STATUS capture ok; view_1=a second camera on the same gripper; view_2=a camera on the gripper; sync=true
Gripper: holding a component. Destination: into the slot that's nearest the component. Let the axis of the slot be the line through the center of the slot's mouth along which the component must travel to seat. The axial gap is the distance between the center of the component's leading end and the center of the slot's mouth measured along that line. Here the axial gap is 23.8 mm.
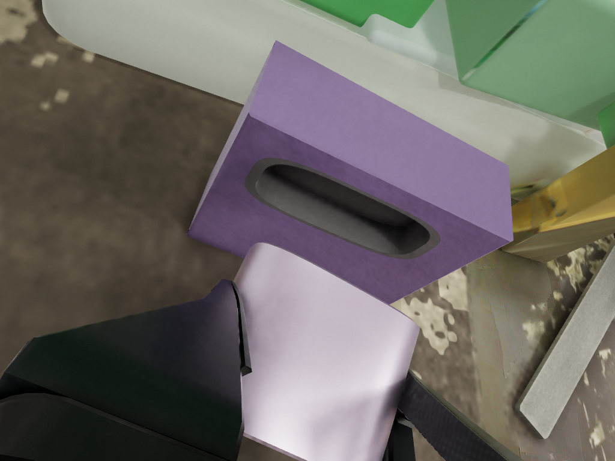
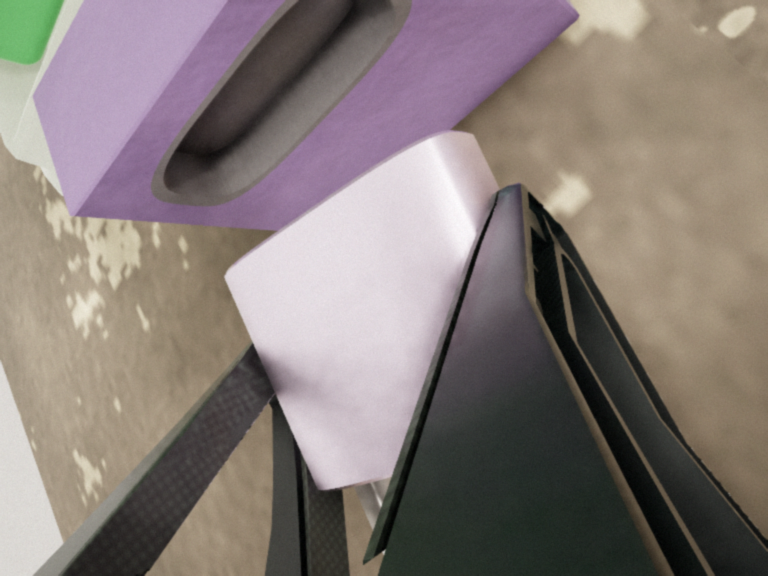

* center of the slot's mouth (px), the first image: x=344, y=213
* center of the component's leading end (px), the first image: x=336, y=286
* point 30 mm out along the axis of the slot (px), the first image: x=328, y=302
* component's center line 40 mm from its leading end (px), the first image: x=281, y=428
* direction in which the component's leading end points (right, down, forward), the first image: [0.37, -0.83, 0.42]
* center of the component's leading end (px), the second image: x=334, y=206
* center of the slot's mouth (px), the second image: x=272, y=106
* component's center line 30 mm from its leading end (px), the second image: x=406, y=363
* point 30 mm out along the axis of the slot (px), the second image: x=334, y=242
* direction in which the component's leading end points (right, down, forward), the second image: [-0.42, -0.91, 0.07]
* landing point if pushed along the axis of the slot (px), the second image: x=284, y=100
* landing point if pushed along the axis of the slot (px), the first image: x=348, y=218
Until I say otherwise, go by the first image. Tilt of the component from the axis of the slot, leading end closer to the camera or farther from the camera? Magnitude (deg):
closer, 6°
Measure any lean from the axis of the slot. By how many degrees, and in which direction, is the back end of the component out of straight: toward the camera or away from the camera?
6°, away from the camera
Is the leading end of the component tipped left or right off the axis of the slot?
right
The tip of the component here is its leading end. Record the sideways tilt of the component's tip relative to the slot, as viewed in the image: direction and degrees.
Right, 11°
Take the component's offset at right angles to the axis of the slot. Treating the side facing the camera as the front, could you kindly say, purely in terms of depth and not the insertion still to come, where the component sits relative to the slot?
Behind it
